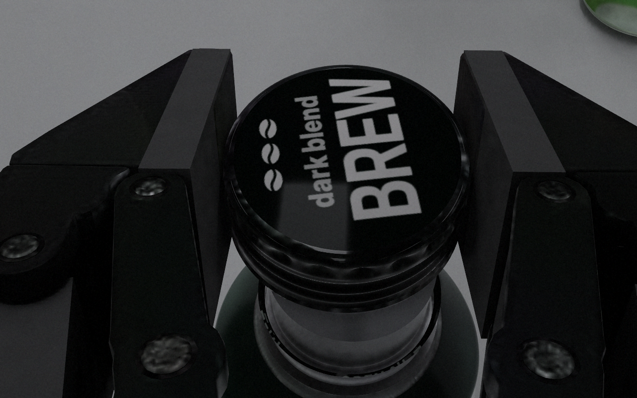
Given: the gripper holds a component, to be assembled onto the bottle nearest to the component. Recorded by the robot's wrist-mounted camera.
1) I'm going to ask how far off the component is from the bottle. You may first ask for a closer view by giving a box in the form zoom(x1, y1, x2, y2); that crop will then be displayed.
zoom(90, 18, 470, 398)
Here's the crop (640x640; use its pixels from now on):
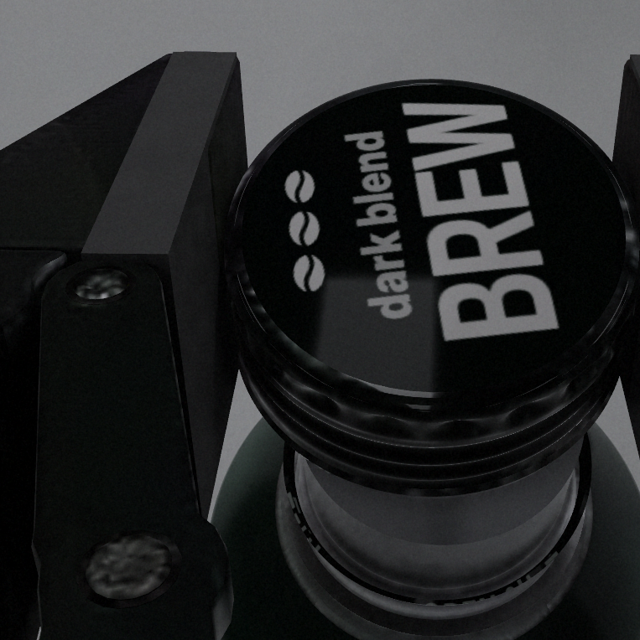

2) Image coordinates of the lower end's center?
[428, 329]

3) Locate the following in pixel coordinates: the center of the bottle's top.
[440, 407]

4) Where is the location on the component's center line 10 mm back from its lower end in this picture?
[430, 273]

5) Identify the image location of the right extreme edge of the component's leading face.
[617, 338]

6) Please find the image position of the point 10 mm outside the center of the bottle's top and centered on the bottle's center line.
[442, 365]

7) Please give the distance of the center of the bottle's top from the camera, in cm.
13.3 cm

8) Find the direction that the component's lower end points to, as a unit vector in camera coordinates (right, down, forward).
[0.02, 0.55, 0.84]

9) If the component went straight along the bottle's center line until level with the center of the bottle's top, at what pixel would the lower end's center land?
[425, 419]
